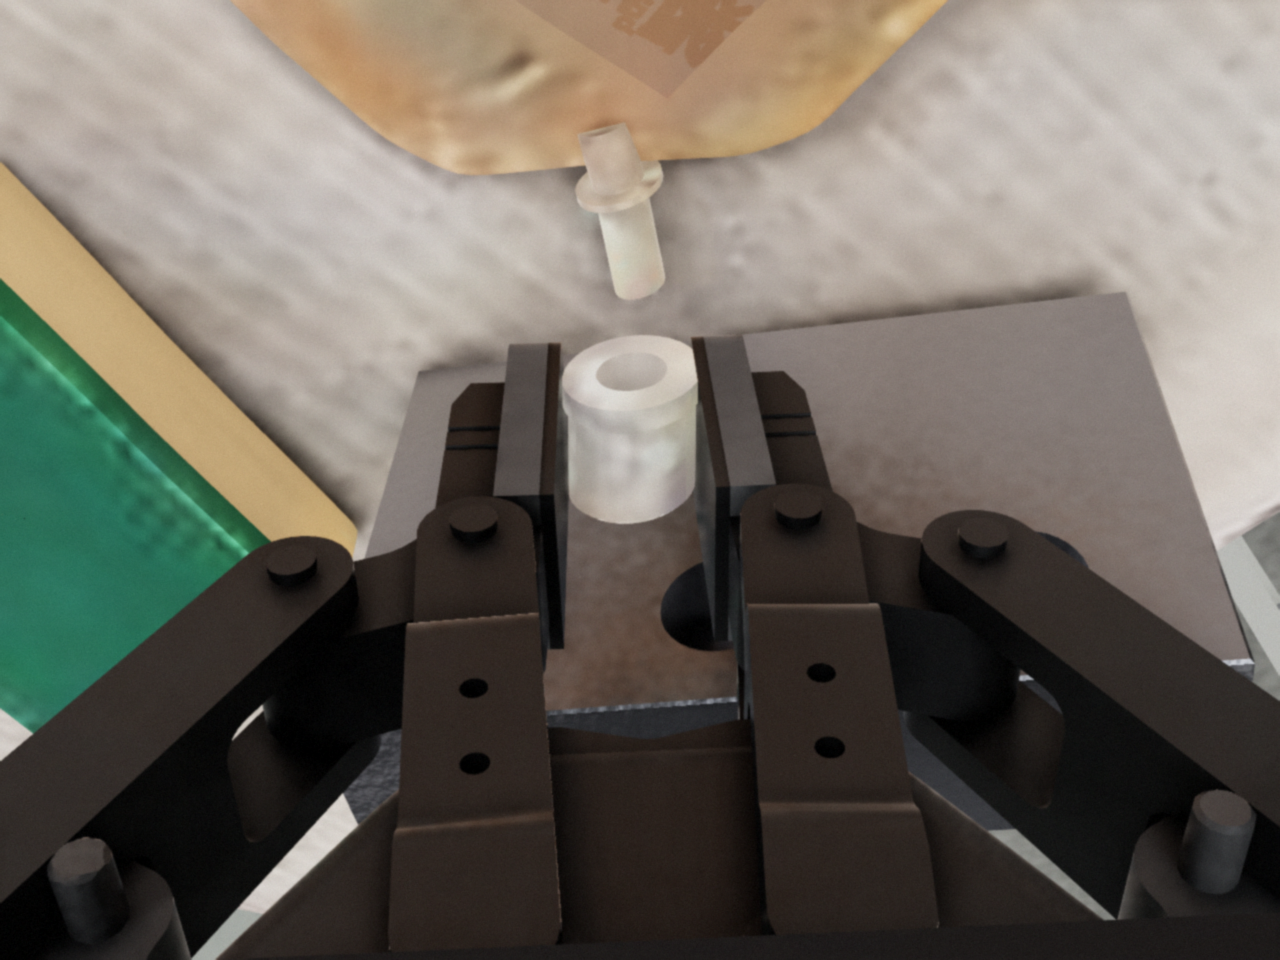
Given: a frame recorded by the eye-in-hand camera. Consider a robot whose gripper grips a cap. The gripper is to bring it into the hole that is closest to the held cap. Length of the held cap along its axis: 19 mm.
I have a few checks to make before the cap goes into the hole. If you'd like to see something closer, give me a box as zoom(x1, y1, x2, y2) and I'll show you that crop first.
zoom(380, 220, 940, 780)
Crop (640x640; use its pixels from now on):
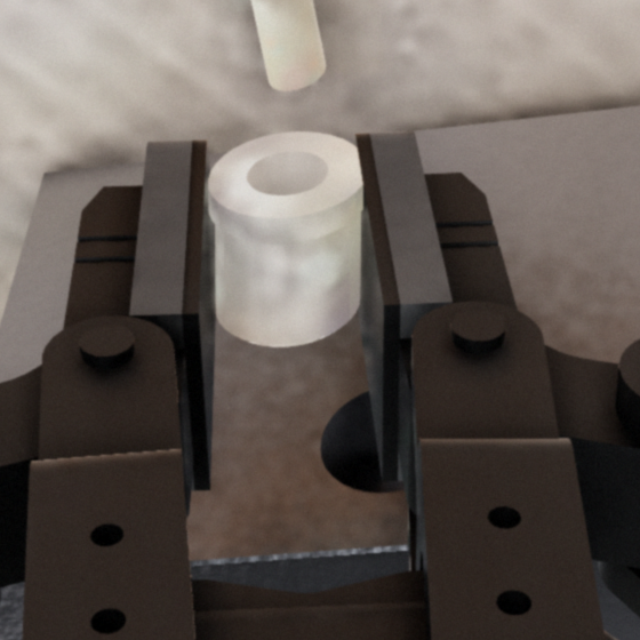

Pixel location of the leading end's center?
(284, 312)

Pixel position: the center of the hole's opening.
(391, 436)

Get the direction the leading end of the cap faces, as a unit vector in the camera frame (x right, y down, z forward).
[-0.01, 0.83, 0.55]

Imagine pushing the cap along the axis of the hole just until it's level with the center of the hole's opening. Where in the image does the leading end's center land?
(321, 463)

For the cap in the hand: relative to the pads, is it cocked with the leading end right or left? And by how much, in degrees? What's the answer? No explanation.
Left, 2°

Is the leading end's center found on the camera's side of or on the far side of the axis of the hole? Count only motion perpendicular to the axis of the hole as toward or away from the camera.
Camera's side

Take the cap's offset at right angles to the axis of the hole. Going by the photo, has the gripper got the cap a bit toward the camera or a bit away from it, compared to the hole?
A bit toward the camera, 2 mm.

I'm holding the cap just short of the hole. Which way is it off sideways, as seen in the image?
Left.

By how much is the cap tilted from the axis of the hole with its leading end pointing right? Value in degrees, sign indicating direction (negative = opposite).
-11

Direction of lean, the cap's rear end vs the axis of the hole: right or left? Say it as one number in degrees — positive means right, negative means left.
+11

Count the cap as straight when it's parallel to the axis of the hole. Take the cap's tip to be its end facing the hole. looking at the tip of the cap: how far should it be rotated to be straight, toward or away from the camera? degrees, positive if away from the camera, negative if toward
+5°
